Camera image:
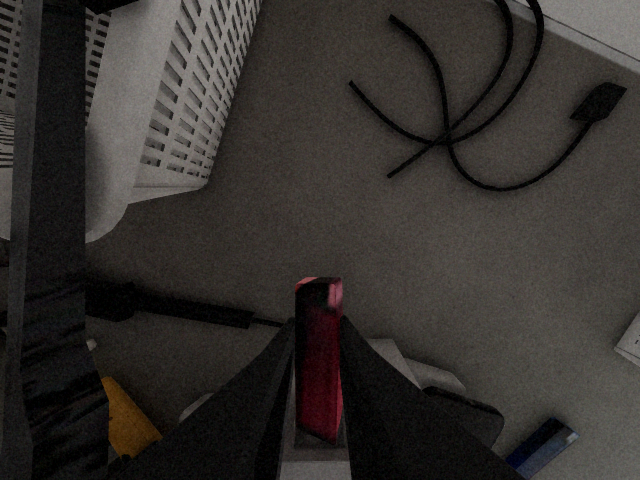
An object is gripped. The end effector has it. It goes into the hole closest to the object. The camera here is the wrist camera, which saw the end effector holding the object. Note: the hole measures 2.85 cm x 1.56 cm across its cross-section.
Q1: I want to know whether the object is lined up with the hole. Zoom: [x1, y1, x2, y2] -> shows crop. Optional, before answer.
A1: [190, 250, 420, 480]
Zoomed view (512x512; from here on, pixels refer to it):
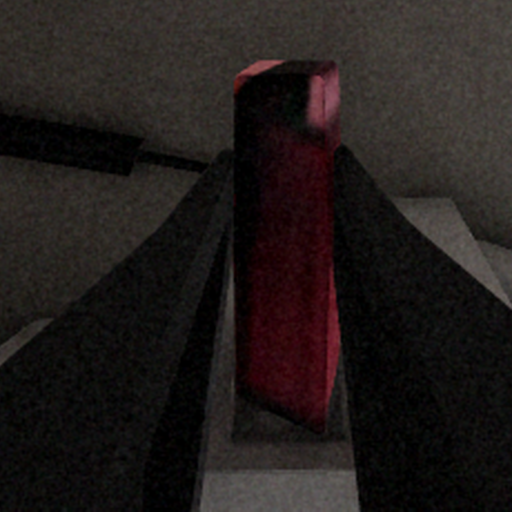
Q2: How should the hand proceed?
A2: Turn the object 23.6° anticlockwise, as seen from its back end. Then slide it straight in.
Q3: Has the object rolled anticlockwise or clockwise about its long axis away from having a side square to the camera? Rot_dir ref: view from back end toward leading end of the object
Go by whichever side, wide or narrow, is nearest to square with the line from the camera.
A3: clockwise
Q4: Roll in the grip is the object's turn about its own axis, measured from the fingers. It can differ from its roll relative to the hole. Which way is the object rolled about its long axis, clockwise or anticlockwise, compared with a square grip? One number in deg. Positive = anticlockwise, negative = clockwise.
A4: -24.3
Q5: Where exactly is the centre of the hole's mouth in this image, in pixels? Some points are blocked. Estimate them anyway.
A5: (287, 406)
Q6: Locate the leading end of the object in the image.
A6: (286, 398)
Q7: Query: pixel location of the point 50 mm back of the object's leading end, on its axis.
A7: (284, 203)
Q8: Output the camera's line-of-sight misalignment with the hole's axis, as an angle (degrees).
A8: 39.5°
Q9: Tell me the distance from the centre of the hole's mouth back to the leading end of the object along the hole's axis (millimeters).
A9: 4.6 mm
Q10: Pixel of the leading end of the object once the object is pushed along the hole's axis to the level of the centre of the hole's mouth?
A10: (287, 415)
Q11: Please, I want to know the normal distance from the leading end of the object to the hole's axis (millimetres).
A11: 2.0 mm
